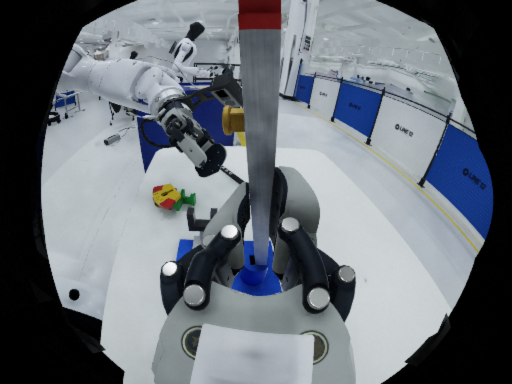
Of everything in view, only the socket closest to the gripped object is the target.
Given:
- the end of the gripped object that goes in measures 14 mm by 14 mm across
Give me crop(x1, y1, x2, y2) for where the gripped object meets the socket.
crop(210, 210, 310, 310)
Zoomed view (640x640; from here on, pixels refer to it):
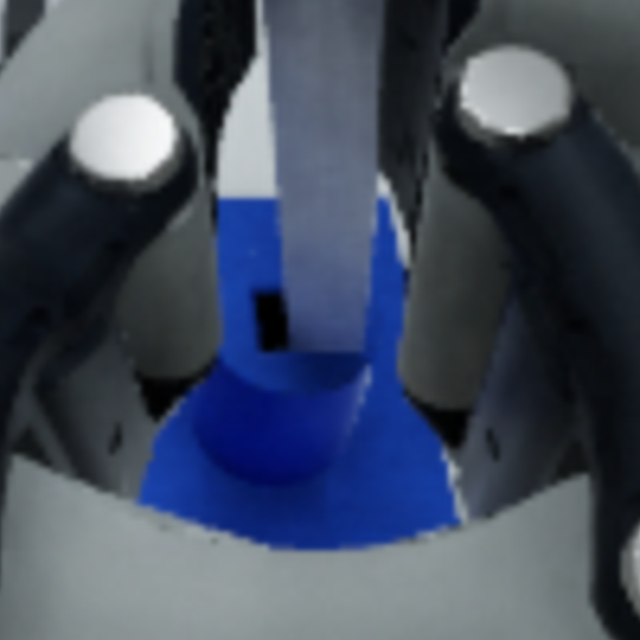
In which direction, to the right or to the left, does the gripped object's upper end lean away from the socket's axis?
Left
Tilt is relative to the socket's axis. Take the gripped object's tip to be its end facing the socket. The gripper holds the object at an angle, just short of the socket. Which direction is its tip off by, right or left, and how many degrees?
Right, 5 degrees
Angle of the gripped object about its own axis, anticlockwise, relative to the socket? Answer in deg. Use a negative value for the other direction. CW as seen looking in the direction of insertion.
-8
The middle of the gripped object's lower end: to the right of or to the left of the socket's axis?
Right
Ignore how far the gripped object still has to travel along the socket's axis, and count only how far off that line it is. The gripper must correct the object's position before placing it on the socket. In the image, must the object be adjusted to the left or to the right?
To the left
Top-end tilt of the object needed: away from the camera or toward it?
The top end needs tilting 17° away from the camera.
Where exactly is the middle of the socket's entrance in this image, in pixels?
(293, 318)
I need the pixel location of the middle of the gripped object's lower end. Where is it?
(327, 318)
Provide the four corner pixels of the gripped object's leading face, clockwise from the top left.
(292, 284), (364, 286), (362, 353), (289, 351)
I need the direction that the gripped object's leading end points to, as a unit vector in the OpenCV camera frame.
[0.02, 0.62, 0.78]
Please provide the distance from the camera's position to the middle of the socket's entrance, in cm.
25.0 cm
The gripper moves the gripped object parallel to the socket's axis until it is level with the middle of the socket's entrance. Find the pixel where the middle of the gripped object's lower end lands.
(324, 330)
